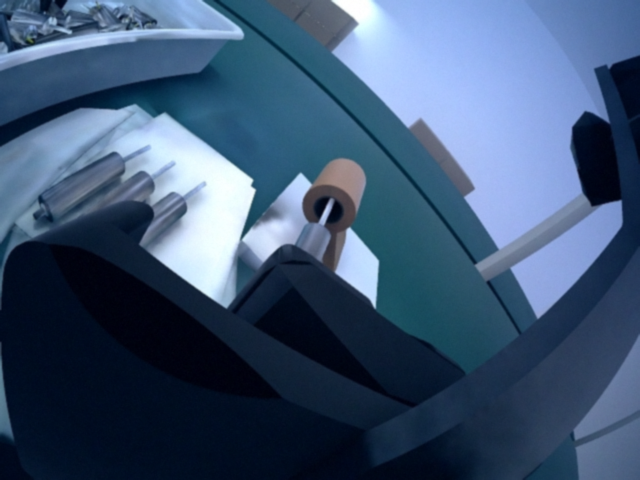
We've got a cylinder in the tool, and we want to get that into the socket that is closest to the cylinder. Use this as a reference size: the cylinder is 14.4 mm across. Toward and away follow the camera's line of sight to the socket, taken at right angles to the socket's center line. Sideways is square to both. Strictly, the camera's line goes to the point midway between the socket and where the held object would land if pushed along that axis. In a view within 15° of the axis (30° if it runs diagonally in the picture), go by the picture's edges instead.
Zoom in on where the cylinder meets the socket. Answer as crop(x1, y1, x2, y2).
crop(250, 130, 380, 260)
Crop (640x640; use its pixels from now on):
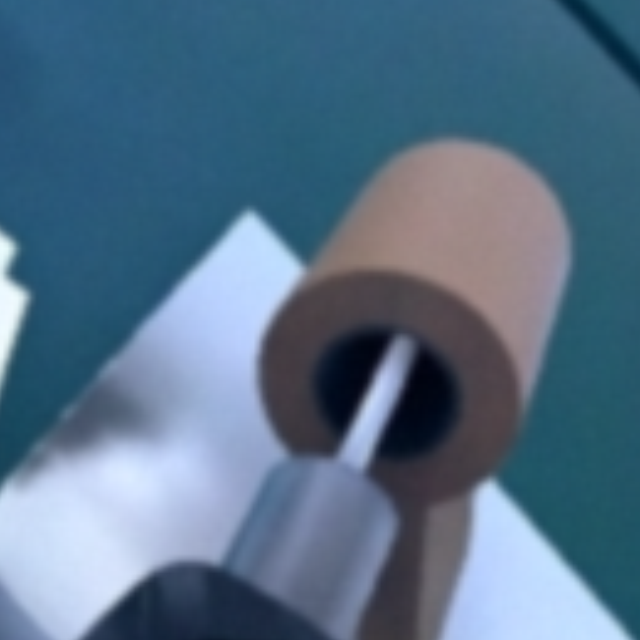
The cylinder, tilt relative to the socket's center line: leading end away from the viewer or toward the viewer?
Toward
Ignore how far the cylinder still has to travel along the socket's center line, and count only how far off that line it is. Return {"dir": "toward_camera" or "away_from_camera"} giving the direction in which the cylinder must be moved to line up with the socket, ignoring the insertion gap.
{"dir": "away_from_camera"}
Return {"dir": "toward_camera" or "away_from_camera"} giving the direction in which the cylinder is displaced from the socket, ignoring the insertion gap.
{"dir": "toward_camera"}
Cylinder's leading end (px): [406, 343]
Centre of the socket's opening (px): [386, 394]
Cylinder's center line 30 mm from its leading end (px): [320, 528]
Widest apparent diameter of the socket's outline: 136 px
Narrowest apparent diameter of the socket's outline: 115 px
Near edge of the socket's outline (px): [412, 341]
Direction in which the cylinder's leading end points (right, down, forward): [0.32, -0.72, 0.61]
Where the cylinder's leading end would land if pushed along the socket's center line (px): [408, 340]
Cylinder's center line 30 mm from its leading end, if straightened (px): [339, 477]
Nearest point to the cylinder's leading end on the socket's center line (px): [385, 397]
